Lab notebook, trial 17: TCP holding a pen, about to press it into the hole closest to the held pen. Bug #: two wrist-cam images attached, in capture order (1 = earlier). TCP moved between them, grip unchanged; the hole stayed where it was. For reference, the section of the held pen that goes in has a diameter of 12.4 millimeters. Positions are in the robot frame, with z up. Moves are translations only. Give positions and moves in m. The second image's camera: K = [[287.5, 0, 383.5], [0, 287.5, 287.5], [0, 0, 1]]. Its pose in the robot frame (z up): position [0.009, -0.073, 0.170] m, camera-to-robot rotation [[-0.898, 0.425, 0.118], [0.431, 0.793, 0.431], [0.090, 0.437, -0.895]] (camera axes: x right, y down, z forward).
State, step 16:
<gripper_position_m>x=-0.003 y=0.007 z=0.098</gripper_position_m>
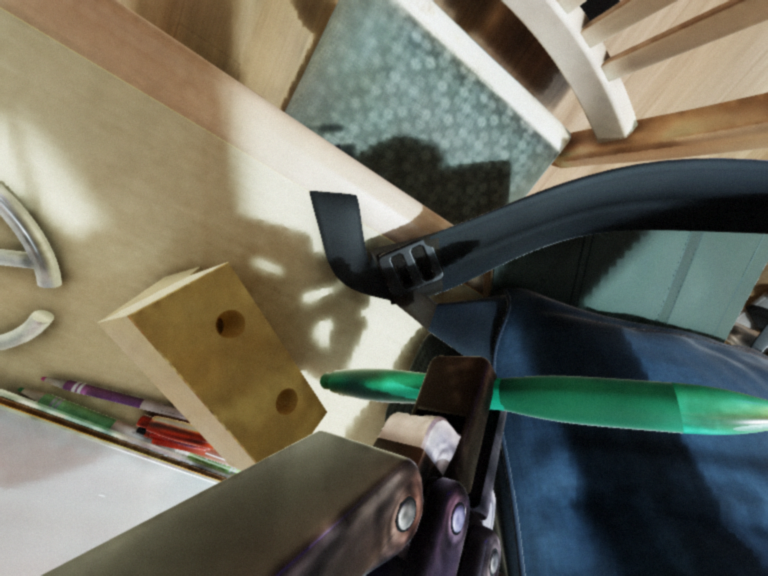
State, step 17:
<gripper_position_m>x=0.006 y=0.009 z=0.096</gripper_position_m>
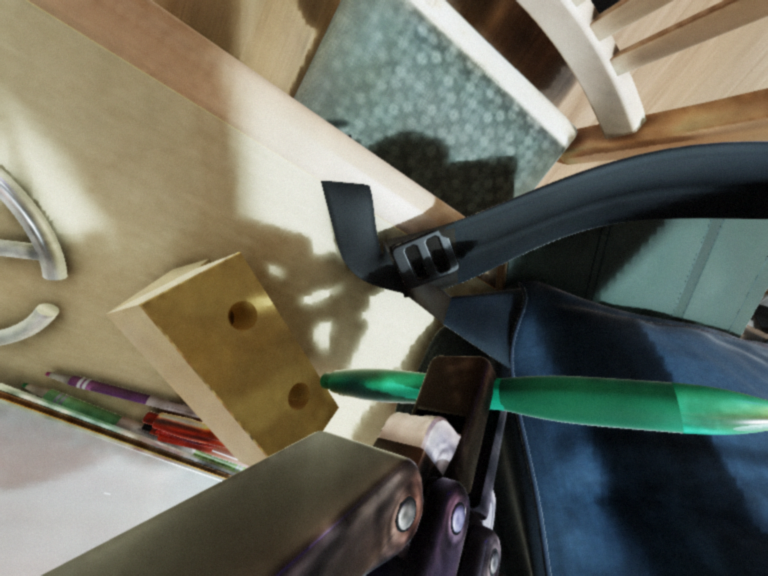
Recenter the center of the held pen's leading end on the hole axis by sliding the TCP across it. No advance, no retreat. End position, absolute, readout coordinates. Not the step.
x=0.011 y=0.012 z=0.103
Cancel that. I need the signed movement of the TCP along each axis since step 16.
x=0.009 y=0.002 z=-0.002
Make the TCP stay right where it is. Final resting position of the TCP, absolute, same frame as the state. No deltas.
x=0.006 y=0.009 z=0.096
